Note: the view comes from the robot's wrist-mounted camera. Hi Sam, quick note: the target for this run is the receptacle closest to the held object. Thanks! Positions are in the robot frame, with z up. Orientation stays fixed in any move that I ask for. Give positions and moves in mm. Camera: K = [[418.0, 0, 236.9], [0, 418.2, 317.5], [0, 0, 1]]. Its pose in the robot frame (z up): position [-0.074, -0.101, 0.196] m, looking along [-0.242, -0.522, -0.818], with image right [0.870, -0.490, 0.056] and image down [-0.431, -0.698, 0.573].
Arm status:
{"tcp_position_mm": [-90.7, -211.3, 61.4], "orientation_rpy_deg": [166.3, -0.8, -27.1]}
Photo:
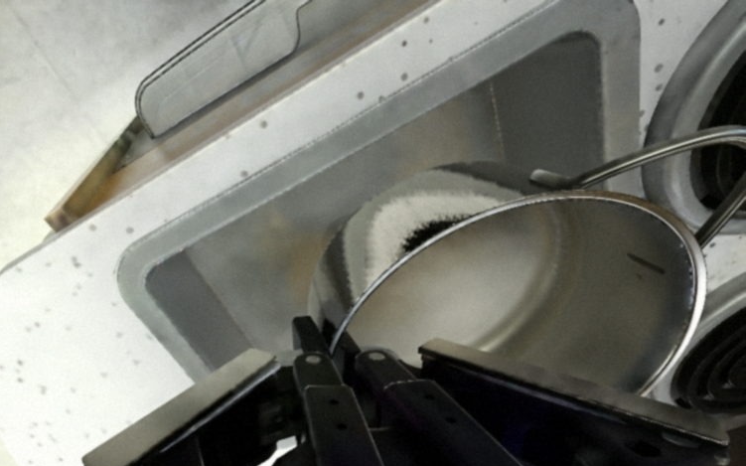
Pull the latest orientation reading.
[166.3, -0.8, -27.1]
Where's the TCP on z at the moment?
61.4 mm
